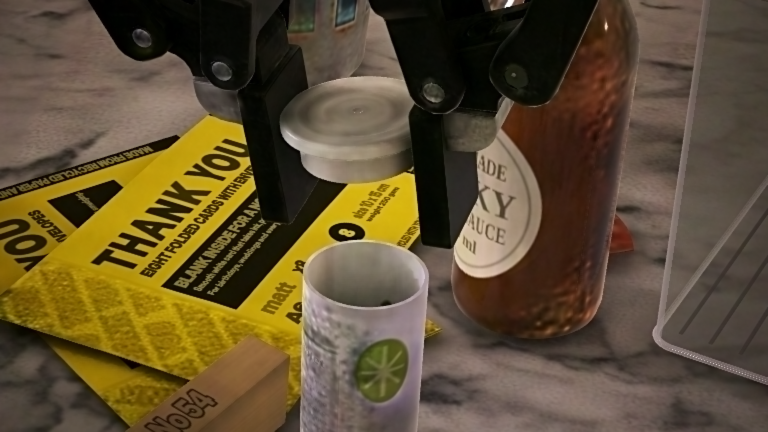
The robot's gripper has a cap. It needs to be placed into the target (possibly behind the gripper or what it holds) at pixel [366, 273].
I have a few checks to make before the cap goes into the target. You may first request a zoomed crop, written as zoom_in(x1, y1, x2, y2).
zoom_in(150, 60, 470, 380)
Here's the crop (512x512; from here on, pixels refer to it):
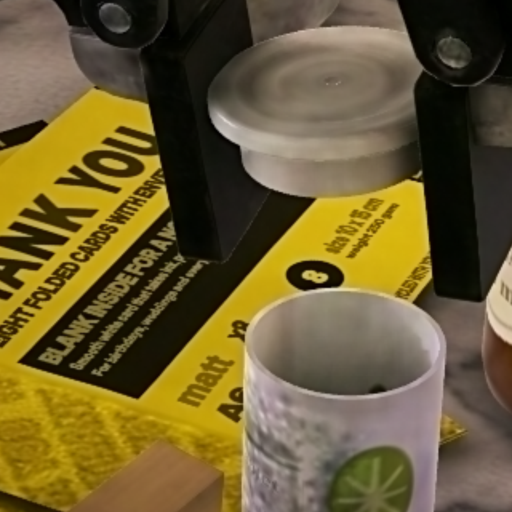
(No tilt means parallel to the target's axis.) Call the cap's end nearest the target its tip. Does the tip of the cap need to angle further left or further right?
Further left
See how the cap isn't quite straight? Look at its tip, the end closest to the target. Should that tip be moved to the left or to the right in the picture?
Left
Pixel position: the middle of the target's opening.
(345, 342)
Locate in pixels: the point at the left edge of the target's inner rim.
(250, 337)
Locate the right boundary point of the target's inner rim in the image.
(440, 346)
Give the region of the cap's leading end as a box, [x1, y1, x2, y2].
[242, 103, 435, 198]
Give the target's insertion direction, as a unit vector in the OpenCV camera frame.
[-0.05, 0.85, 0.52]
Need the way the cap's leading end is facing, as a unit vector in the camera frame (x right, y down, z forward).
[0.07, 0.85, 0.52]
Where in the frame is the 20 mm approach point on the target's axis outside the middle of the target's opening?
(351, 225)
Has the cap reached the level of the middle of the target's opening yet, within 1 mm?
no
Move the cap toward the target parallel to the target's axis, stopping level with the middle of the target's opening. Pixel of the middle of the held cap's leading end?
(329, 341)
